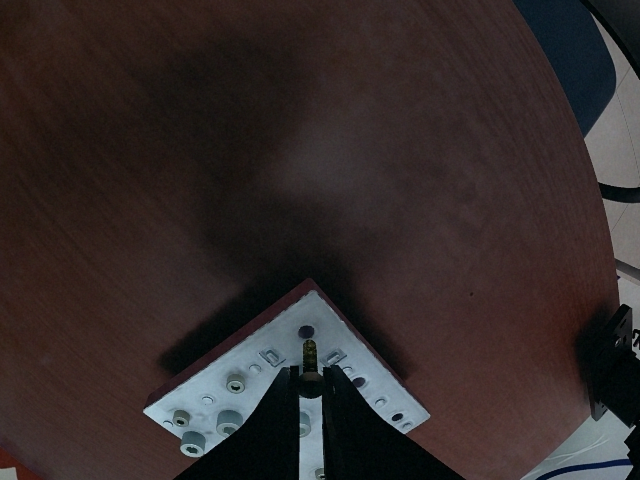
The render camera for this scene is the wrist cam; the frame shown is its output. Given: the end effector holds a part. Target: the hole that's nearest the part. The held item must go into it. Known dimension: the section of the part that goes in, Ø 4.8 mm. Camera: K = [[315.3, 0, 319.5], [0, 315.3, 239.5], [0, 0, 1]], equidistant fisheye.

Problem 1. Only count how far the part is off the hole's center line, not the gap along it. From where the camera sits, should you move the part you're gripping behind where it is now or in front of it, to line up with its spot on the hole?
Behind
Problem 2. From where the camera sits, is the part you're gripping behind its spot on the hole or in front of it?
In front
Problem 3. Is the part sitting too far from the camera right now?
No
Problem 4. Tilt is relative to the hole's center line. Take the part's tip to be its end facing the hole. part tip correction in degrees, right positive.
-6
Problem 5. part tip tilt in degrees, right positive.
6
